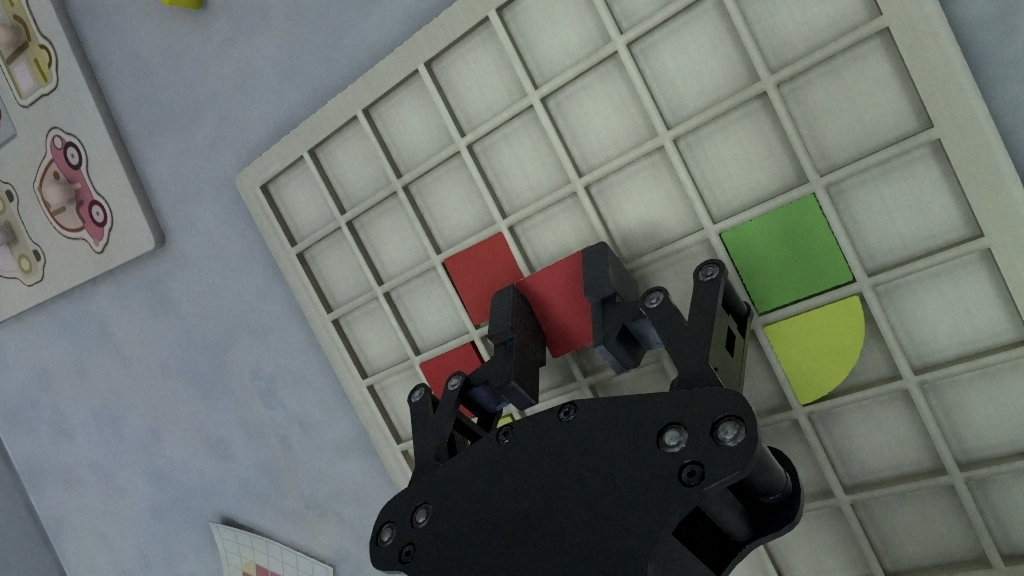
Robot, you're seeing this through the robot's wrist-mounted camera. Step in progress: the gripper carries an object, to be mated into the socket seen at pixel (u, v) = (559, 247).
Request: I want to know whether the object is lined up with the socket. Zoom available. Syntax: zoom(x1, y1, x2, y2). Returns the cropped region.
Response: zoom(410, 150, 730, 470)
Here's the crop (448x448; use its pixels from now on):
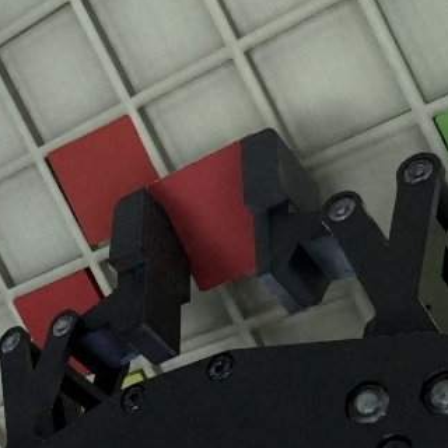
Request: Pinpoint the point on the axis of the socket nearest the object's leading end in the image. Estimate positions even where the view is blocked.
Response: [186, 151]
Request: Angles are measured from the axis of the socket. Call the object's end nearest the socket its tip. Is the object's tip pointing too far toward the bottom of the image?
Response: Yes
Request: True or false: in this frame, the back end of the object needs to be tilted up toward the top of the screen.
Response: False
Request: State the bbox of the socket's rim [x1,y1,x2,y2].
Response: [135, 56, 287, 210]
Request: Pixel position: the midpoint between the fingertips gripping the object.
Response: [214, 198]
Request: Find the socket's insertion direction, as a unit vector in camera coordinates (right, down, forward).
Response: [0.40, -0.27, 0.88]
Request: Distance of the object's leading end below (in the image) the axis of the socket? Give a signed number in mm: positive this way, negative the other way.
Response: 12.3
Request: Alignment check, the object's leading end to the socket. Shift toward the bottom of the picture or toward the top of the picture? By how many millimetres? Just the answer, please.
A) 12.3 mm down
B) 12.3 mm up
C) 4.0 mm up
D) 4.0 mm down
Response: B
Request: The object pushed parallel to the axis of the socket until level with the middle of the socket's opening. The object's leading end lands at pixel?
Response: [249, 193]
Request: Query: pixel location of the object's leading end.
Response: [229, 212]
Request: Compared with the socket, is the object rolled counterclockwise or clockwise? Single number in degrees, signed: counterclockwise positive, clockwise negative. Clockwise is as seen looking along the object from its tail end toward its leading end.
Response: 1
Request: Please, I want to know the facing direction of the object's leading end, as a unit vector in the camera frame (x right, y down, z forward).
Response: [0.37, -0.22, 0.91]
